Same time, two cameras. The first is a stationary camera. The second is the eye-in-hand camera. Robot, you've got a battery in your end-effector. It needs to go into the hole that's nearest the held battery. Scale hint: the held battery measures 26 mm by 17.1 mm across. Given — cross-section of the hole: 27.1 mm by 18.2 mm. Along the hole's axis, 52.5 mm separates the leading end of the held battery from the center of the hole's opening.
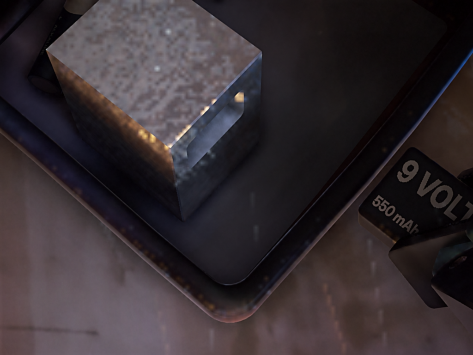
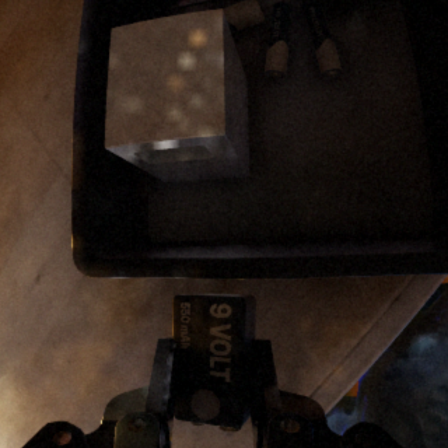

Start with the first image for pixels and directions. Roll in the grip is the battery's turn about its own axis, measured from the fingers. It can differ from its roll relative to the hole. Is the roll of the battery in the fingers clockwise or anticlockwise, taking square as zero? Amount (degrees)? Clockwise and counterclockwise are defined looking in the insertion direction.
anticlockwise, 21°
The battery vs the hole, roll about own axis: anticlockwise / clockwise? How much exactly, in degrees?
anticlockwise, 9°
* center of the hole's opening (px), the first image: (216, 129)
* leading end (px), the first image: (382, 183)
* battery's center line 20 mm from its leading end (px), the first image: (436, 224)
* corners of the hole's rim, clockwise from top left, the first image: (243, 87), (243, 113), (189, 170), (185, 146)
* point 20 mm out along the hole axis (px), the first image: (264, 166)
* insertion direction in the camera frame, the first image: [-0.76, -0.60, 0.26]
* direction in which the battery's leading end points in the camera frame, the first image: [-0.75, -0.60, 0.28]
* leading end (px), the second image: (215, 294)
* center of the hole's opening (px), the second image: (174, 155)
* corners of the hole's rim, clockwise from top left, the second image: (131, 153), (204, 145), (214, 158), (149, 164)
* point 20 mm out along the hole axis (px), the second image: (174, 206)
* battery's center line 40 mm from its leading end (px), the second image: (214, 405)
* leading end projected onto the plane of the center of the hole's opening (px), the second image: (213, 146)
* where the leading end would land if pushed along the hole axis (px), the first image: (249, 83)
